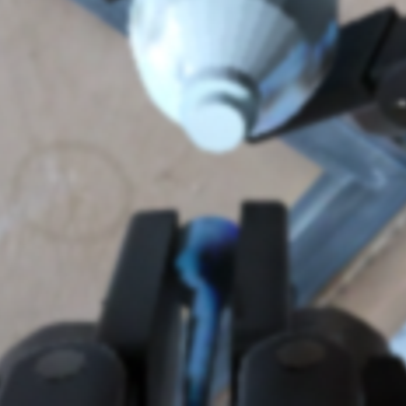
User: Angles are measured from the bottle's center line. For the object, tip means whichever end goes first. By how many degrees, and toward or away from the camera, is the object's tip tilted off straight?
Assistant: 4 degrees, away from the camera.

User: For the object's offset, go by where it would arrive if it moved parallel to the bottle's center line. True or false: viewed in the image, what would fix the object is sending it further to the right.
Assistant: False

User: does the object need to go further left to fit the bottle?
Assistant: yes

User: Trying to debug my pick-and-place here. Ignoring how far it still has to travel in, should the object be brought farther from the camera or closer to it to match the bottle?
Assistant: Closer

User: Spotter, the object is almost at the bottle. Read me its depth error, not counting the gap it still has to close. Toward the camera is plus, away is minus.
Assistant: -9 mm

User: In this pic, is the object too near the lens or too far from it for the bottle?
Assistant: Too far
